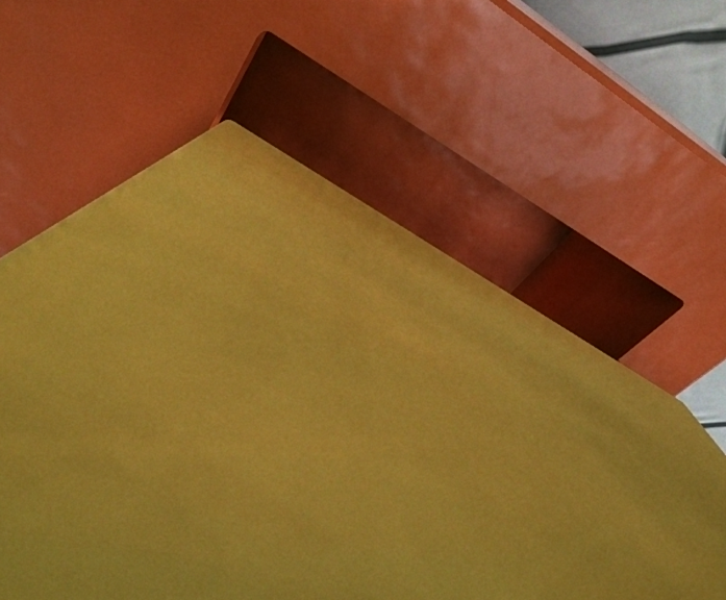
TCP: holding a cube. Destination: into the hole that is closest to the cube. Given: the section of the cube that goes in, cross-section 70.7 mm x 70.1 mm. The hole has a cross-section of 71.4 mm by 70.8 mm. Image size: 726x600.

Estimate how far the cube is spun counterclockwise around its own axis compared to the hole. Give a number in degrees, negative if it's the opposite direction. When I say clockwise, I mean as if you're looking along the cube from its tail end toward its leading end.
1
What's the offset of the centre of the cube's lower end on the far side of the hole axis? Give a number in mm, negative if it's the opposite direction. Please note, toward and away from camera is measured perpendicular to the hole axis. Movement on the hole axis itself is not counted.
7
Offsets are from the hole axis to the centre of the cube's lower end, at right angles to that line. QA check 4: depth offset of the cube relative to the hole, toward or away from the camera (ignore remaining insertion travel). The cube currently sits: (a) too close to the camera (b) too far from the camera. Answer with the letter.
b
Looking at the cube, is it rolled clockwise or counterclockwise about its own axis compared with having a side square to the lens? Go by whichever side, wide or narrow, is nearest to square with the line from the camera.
clockwise
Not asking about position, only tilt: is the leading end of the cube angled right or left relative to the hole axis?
right
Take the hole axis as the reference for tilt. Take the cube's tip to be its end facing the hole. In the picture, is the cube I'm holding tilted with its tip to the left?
No
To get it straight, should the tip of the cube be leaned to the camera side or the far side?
Lean it 11° to the camera side.
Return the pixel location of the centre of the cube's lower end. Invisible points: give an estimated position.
(327, 451)
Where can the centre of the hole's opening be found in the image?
(353, 351)
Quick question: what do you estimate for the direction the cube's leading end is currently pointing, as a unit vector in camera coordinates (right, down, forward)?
[0.08, -0.41, 0.91]
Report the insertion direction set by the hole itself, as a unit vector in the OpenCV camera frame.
[0.06, -0.57, 0.82]
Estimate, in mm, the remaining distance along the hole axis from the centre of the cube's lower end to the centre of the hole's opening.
15 mm
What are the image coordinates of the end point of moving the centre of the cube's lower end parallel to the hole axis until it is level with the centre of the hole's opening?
(332, 381)
